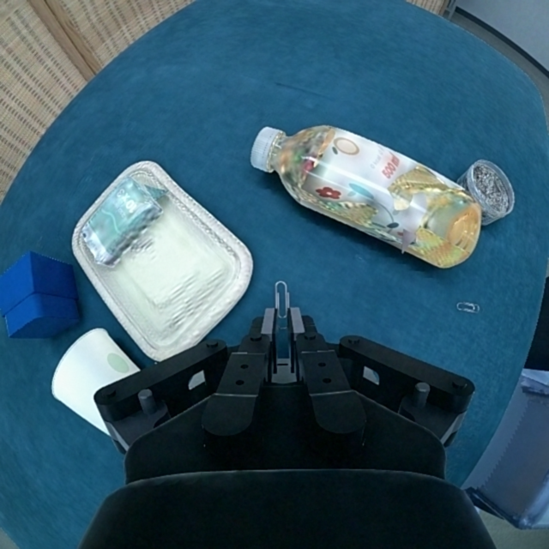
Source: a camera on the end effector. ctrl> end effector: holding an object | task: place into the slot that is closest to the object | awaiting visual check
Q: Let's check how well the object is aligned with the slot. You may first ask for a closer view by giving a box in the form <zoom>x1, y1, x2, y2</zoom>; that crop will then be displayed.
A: <zoom>220, 260, 360, 400</zoom>
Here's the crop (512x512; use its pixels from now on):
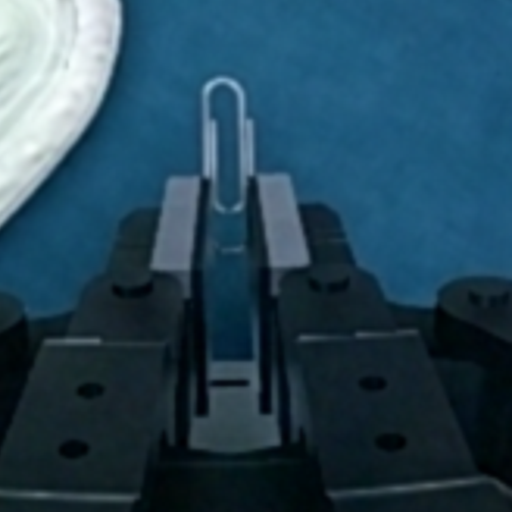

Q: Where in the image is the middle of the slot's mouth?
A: (223, 383)

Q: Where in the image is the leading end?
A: (230, 254)

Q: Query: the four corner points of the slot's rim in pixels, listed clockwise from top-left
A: (197, 380), (249, 379), (250, 386), (197, 387)

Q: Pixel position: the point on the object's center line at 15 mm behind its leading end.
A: (228, 162)

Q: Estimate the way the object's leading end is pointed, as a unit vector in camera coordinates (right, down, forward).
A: [0.03, 1.00, -0.02]

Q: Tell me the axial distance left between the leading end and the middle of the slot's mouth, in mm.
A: 27.0

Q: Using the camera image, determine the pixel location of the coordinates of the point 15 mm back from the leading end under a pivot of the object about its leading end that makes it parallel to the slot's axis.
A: (229, 166)

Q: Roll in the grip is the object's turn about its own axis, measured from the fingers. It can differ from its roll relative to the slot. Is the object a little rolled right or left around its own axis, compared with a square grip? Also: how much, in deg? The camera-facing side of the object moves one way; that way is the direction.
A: Unclear from this view: somewhere between 21° left and 10° right. I'd look again from closer, or from another side.

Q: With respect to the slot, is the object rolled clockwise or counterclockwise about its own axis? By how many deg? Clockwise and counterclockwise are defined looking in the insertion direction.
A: Unclear from this view: somewhere between 21° clockwise and 9° counterclockwise. A closer look or another angle would help.

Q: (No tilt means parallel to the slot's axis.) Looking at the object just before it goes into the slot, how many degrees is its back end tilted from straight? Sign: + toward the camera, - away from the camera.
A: -12°

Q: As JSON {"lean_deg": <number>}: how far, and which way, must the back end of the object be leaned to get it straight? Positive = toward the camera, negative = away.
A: {"lean_deg": 12}

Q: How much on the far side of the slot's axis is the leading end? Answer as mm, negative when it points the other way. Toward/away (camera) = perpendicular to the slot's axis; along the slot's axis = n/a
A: -4.6

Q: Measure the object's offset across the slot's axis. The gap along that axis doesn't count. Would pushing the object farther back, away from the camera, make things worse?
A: No
